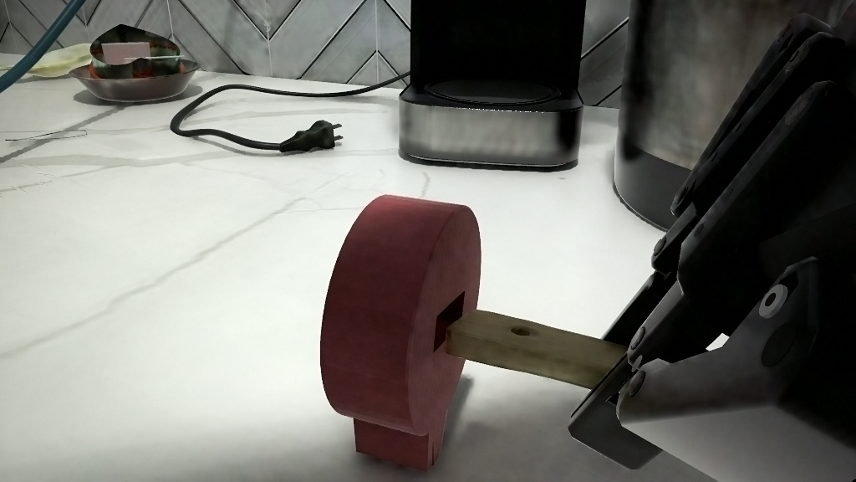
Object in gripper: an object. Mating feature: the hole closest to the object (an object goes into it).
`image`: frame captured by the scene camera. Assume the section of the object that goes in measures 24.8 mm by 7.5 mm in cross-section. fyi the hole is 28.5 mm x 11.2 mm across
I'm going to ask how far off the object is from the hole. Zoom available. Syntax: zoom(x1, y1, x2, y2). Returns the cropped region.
zoom(410, 200, 650, 440)
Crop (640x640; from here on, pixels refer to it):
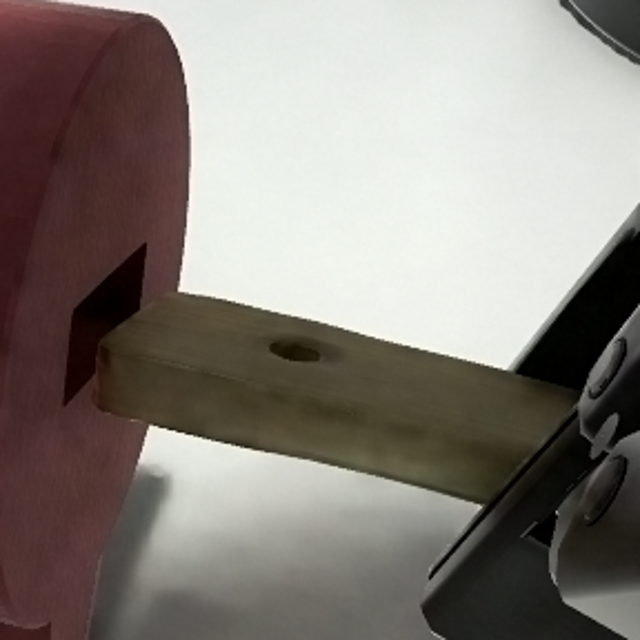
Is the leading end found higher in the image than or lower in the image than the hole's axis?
lower
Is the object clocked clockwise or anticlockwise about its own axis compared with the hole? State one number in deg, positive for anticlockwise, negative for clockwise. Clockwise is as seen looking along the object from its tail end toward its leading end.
-1
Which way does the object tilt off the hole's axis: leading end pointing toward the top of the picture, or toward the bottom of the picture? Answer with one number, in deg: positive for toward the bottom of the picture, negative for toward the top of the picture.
-1
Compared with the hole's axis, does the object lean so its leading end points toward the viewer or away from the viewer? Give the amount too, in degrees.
5° away
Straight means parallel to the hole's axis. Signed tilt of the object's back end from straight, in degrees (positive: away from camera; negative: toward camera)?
-5°
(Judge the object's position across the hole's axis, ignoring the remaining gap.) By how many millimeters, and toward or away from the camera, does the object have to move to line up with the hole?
2.3 mm toward the camera.
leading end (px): (127, 344)
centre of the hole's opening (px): (107, 318)
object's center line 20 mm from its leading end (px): (297, 383)
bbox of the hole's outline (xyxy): [62, 239, 147, 409]
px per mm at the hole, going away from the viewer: 2.2
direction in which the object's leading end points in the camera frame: [-0.91, -0.16, 0.39]
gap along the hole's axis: 2.3 mm
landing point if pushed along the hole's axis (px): (108, 340)
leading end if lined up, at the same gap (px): (127, 322)
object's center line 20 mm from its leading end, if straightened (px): (300, 380)
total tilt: 5°
